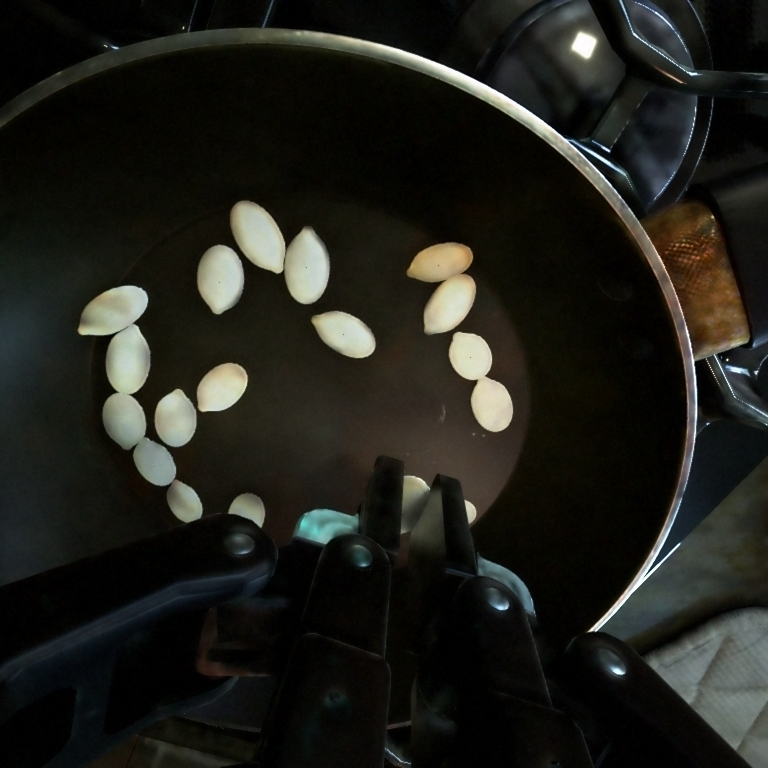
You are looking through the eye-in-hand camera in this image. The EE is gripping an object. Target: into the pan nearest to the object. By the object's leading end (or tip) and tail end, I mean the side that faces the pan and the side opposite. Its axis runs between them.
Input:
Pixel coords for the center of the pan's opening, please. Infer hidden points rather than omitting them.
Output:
[300, 493]
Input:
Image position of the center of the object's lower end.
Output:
[404, 501]
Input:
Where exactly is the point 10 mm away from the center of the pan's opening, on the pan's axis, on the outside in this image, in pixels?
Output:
[294, 519]
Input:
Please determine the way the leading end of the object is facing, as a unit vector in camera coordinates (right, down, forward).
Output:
[0.15, -0.55, 0.82]
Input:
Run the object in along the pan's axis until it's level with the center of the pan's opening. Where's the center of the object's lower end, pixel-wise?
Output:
[404, 494]
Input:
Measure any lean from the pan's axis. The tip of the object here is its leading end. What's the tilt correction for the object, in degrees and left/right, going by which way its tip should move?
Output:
9° left
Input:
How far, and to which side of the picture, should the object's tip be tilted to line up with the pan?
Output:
9° to the left
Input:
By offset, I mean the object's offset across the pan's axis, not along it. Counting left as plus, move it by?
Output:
27 mm
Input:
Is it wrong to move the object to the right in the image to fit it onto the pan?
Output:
Yes
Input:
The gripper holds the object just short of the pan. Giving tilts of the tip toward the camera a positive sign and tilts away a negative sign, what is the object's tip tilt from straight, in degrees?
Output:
+9°
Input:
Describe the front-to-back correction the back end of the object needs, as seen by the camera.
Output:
Leaning toward the camera
